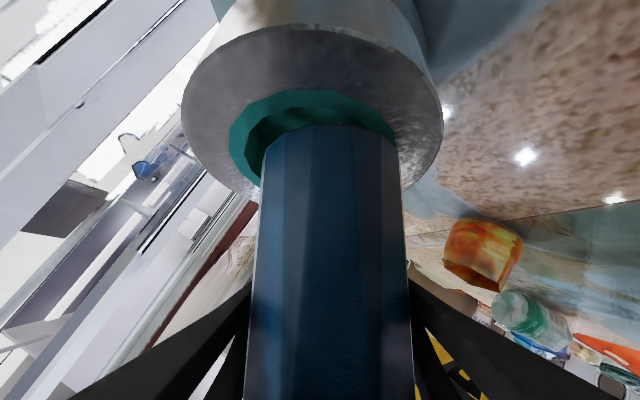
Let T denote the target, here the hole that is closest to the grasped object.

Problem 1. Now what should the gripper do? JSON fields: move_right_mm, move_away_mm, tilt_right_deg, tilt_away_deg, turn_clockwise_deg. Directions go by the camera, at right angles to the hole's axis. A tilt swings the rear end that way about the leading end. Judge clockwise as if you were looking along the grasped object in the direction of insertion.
{"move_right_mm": -10.6, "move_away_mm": -0.3, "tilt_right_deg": 0, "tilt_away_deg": -4, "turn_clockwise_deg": 0}
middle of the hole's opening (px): [312, 164]
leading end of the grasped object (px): [330, 170]
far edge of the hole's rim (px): [313, 197]
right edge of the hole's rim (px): [379, 166]
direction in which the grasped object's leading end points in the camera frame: [0.03, -0.90, 0.43]
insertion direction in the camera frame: [0.03, -0.87, 0.49]
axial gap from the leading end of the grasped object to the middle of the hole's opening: 4.2 mm
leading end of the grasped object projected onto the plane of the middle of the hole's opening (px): [330, 165]
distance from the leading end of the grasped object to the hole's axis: 10.6 mm
